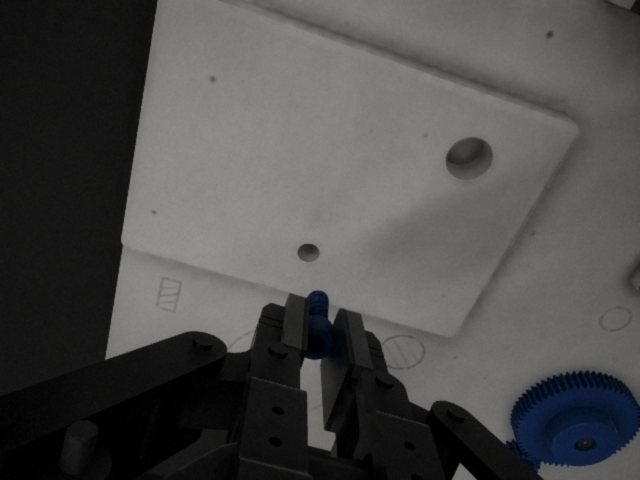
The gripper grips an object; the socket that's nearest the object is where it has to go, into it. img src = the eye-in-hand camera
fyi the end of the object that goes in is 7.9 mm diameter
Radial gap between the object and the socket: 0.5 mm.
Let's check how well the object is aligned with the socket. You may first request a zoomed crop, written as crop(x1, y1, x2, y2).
crop(230, 230, 380, 380)
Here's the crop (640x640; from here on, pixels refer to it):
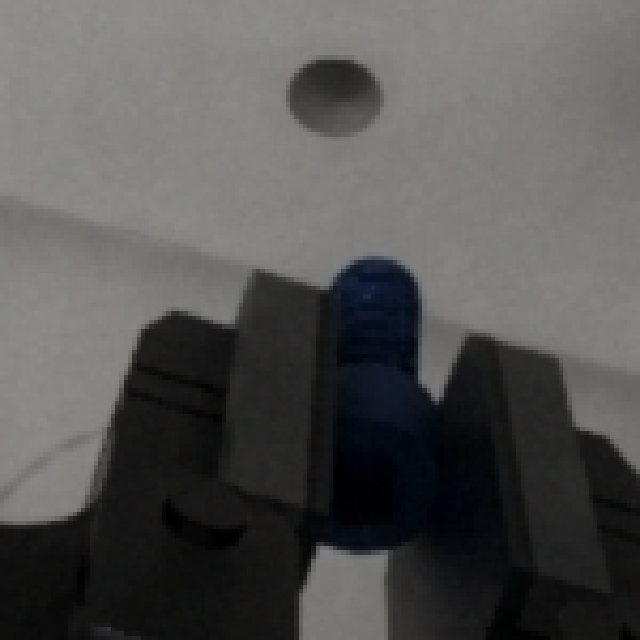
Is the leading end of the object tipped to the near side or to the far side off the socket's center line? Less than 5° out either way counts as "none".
Far side
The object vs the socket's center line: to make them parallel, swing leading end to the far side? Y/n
No
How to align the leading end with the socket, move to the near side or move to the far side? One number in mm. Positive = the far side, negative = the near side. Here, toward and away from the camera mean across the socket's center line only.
0.6
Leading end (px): (375, 297)
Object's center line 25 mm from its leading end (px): (362, 466)
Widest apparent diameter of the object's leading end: 93 px
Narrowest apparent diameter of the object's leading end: 80 px
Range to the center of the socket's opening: 22.5 cm
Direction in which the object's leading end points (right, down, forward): [0.04, -0.41, 0.91]
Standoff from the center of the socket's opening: 31.0 mm
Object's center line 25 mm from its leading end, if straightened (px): (362, 502)
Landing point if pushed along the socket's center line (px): (388, 97)
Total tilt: 8°
